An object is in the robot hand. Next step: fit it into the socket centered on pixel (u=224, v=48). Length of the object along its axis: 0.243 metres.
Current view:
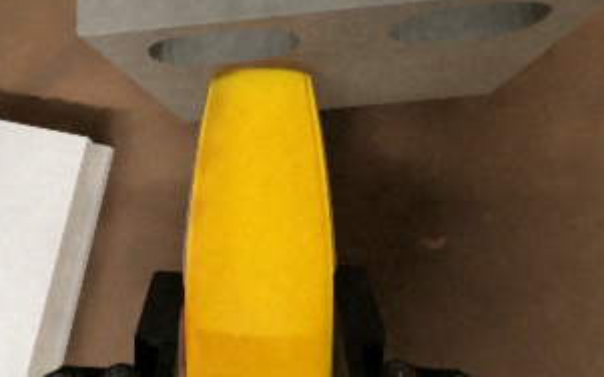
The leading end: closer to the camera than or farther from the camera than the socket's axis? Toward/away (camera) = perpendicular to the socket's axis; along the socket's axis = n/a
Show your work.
Leading end at [260, 70], socket at [224, 48]
Gap along the axis ≈ 1.0 mm
Pushed straight in, it lands at [260, 67]
Its miss has a component of 21.0 px farther from the camera
Scale that way ≈ 1.06 px/mm
Offset = 21.0 / 1.06 = 19.8 mm
Final answer: farther
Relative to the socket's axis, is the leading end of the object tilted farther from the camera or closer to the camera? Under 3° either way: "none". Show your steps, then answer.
If it were straight, the object would be seen about 77° from end-on
It's seen about 71° from end-on
Its tail end leans 77 - 71 = 6° closer to the camera, so its leading end points farther from the camera
Final answer: farther
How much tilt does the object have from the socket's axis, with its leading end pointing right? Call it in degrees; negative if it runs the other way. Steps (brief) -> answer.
Leading end at [260, 70]
50 mm back along its center line: [259, 299]
If it were straight, that would be at [281, 298]
The difference has a component of 21.8 px left
At about 4.72 px/mm, that's 21.8 / 4.72 = 4.6 mm
Its tail end leans asin(4.6 / 50) = 5° that way, so its leading end points right
Final answer: 5
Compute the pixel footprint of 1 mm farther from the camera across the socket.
1.2
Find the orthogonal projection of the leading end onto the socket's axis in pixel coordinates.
[224, 53]
